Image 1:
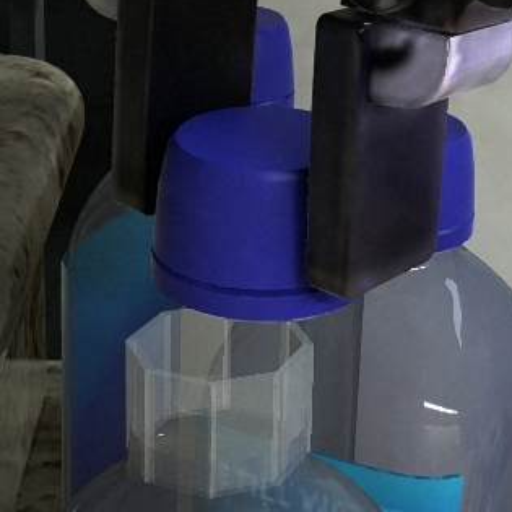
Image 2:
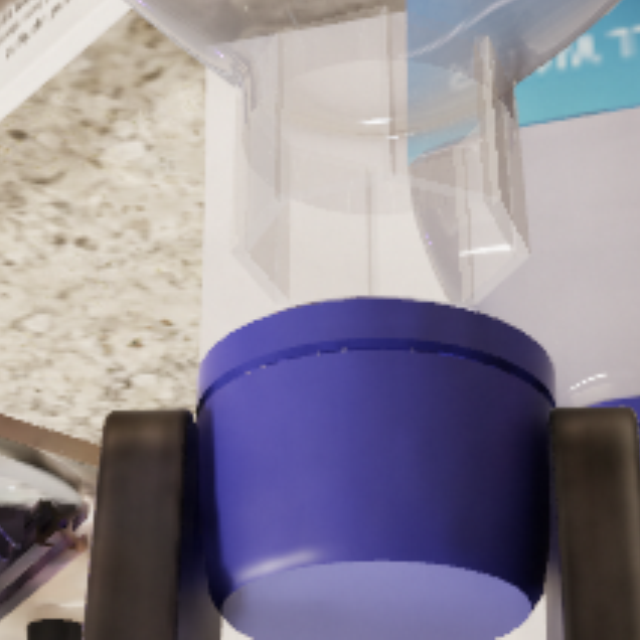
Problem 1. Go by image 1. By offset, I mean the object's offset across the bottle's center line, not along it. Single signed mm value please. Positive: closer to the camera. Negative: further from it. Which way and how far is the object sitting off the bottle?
-5

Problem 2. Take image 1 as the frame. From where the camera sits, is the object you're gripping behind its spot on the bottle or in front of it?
Behind

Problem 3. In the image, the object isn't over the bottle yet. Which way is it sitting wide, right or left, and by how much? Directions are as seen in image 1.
Right, 6 mm

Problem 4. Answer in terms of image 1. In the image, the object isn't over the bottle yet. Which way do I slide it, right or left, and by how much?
Left, 6 mm

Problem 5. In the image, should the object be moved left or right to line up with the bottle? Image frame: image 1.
Left
